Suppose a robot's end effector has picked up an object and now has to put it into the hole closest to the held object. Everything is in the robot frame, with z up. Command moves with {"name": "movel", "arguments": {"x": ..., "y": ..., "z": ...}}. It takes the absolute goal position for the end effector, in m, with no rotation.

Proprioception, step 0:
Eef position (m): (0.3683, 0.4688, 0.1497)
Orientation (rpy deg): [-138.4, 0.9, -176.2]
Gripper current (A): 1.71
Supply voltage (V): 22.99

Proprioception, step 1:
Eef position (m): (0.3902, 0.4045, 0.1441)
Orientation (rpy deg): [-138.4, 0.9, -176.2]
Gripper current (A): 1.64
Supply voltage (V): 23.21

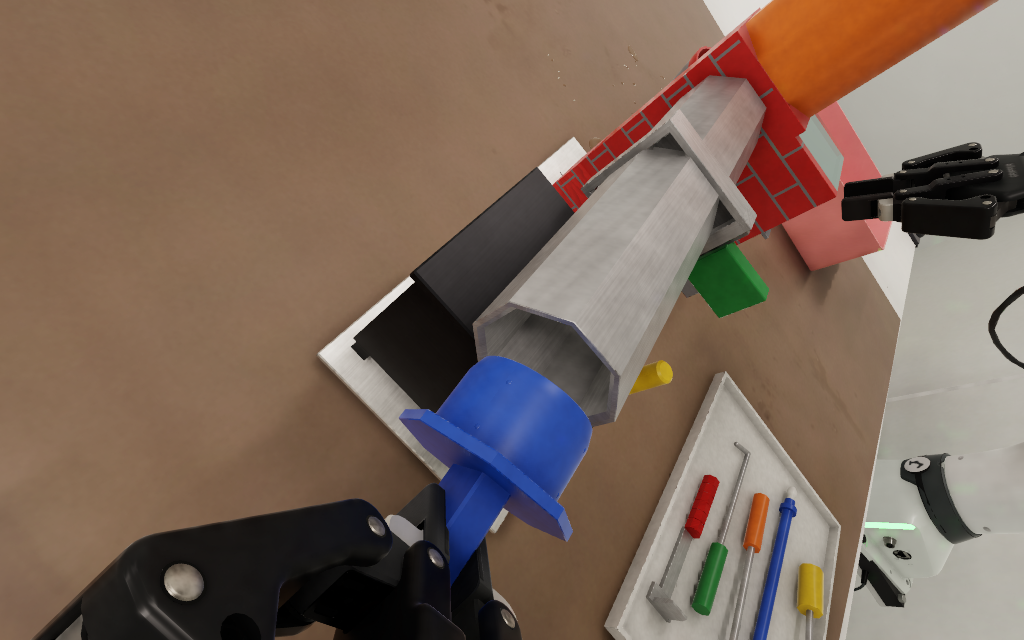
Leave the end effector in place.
{"name": "movel", "arguments": {"x": 0.3902, "y": 0.4045, "z": 0.1441}}

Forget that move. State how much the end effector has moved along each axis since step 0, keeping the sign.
(0.0219, -0.0643, -0.0056)

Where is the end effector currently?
(0.3902, 0.4045, 0.1441)

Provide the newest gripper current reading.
1.64 A
